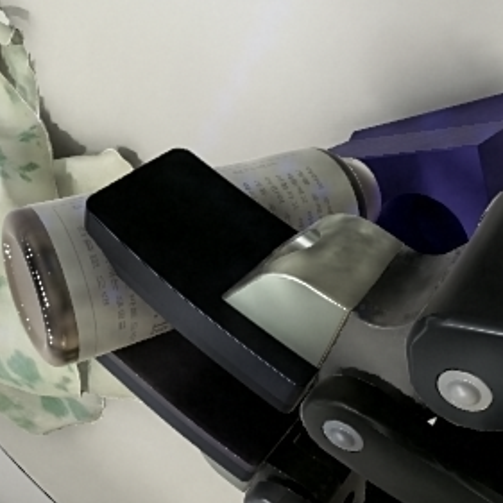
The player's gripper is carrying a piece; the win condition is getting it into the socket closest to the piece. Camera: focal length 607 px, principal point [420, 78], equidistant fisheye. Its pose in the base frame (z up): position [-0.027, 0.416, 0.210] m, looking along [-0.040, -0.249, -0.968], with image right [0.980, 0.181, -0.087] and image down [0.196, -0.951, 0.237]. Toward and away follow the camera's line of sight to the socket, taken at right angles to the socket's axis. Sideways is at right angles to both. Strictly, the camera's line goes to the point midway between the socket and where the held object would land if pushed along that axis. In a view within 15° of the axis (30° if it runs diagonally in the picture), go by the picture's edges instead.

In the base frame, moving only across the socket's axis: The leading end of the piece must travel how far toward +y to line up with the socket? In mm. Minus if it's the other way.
-12

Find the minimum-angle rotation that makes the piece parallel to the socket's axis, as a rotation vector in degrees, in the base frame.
[1, 10, 0]

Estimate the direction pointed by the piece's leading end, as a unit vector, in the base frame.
[0.54, -0.01, -0.84]

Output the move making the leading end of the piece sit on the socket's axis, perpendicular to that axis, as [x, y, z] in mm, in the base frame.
[11.8, -11.6, 4.9]

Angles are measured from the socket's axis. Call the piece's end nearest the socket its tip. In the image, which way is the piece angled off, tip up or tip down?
Tip down

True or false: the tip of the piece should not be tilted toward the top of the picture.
False

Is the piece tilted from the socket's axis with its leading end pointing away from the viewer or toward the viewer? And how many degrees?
toward, 6 deg

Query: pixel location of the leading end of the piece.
[352, 194]

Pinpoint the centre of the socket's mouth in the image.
[419, 245]

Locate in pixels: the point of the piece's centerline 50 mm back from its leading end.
[138, 260]

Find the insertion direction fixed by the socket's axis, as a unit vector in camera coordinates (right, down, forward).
[0.46, -0.14, 0.88]

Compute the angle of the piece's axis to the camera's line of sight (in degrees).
46 deg

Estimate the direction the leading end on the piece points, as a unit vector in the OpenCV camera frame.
[0.60, -0.08, 0.80]

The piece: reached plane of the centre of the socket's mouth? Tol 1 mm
no

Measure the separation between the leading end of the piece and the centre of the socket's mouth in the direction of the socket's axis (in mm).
11 mm

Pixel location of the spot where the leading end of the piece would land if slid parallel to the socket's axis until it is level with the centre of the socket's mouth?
[379, 180]
